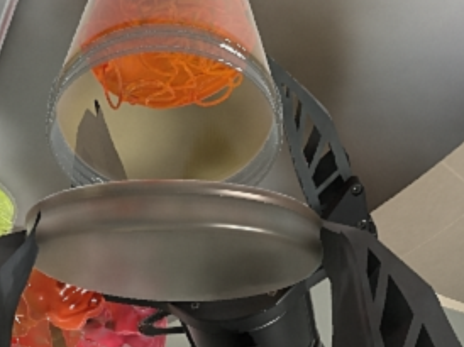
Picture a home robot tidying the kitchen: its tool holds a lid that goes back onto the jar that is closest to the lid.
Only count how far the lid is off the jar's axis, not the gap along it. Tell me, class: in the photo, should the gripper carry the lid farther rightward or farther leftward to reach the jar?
It should carry it farther leftward.

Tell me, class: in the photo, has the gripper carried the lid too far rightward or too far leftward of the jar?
It has carried it too far rightward.

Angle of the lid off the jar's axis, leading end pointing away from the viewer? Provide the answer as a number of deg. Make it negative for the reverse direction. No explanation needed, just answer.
-14

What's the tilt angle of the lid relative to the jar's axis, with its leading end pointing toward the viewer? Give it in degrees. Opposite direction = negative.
+14

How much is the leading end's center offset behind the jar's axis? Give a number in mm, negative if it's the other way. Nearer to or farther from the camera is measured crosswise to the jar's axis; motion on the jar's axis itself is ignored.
+1

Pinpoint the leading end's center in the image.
[173, 242]

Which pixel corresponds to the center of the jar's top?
[163, 149]

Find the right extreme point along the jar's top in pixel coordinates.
[281, 150]

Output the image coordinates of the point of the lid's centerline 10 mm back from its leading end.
[171, 276]

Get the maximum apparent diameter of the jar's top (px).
237

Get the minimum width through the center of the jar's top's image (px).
171

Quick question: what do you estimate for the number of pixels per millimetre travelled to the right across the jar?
3.0

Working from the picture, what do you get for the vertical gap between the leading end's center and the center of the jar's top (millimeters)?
36

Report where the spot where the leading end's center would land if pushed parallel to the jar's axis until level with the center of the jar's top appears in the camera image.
[175, 151]
